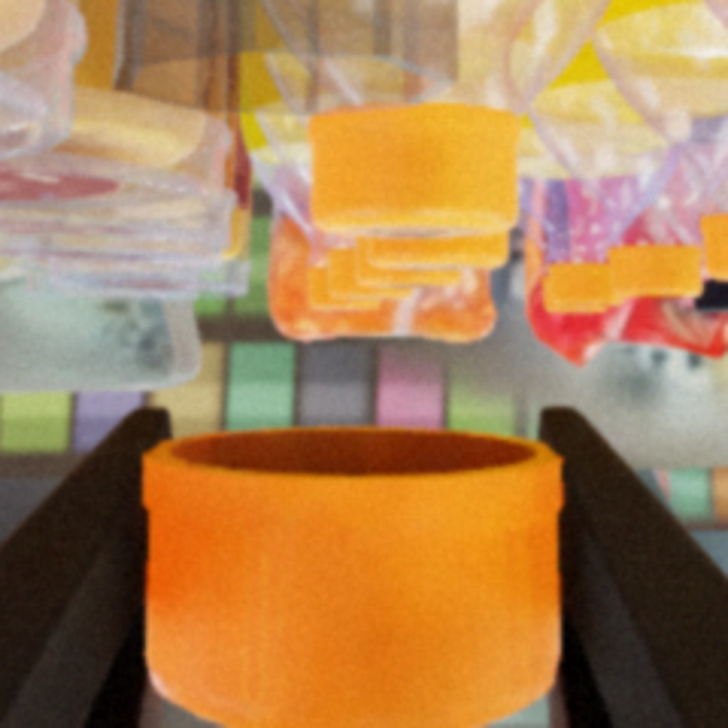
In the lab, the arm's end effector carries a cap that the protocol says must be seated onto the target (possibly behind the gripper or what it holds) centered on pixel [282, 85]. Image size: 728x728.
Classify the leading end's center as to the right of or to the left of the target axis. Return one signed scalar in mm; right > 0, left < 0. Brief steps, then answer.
Leading end at (353, 449), target at (282, 85)
Gap along the axis ≈ 26.4 mm
Pushed straight on, it lands at (355, 106)
Its miss has a component of 72.5 px right
Scale that way ≈ 12.87 px/mm
Offset = 72.5 / 12.87 = 5.6 mm
Final answer: 5.6
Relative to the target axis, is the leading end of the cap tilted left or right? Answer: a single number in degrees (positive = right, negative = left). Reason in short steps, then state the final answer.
Leading end at (353, 449)
10 mm back along its center line: (352, 590)
If it were straight, that would be at (352, 592)
The difference has a component of 0.3 px right
At about 13.5 px/mm, that's 0.3 / 13.5 = 0.0 mm
Its tail end leans asin(0.0 / 10) = 0° that way
Final answer: 0
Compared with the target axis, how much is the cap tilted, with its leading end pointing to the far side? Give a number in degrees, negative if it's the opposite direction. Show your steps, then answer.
If it were straight, the cap would be seen about 94° from end-on
It's seen about 97° from end-on
Its tail end leans 97 - 94 = 3° to the far side, so its leading end points to the near side
Final answer: -3
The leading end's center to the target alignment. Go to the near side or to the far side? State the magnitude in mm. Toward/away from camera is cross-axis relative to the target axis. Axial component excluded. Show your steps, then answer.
Leading end at (353, 449), target at (282, 85)
Gap along the axis ≈ 26.4 mm
Pushed straight on, it lands at (355, 106)
Its miss has a component of 19.7 px to the far side
Scale that way ≈ 2.39 px/mm
Offset = 19.7 / 2.39 = 8.2 mm
Final answer: 8.2 mm to the near side
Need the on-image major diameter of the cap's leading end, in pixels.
421
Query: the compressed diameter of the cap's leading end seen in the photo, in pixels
53
